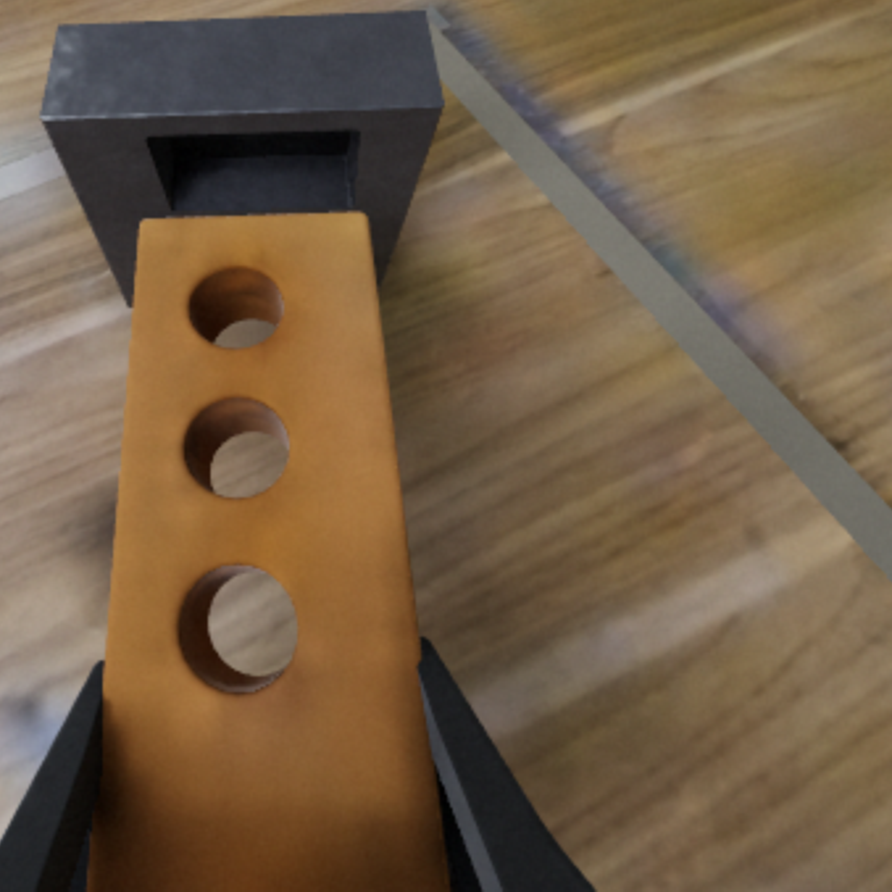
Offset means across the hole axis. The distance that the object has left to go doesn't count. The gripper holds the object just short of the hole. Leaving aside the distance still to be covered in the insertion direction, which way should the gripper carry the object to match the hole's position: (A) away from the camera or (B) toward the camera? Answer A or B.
A
